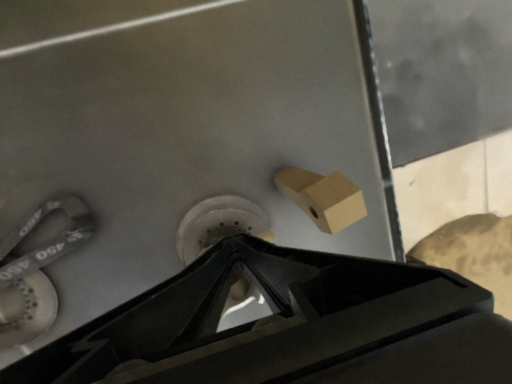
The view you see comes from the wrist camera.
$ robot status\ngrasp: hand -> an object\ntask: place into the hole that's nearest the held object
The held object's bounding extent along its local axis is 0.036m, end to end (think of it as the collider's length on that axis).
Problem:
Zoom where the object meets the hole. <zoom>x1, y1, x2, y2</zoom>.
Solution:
<zoom>240, 170, 340, 270</zoom>
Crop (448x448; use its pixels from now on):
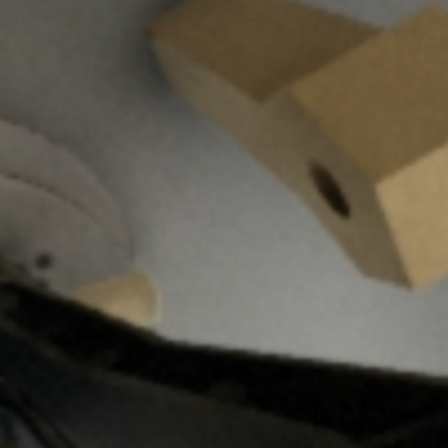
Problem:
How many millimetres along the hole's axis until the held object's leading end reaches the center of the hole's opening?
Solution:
27.6 mm
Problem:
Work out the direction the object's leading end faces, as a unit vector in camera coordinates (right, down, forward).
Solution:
[0.95, -0.24, 0.21]
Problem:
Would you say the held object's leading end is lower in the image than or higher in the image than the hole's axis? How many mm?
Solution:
lower, 0.7 mm
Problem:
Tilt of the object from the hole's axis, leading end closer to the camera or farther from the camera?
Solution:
farther
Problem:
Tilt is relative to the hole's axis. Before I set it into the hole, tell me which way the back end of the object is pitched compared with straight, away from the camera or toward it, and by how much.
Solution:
Toward the camera by 14°
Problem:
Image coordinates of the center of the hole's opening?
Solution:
[327, 188]
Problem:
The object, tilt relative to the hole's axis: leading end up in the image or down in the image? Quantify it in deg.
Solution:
down, 11°
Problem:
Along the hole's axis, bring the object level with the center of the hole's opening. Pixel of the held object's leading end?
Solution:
[331, 192]
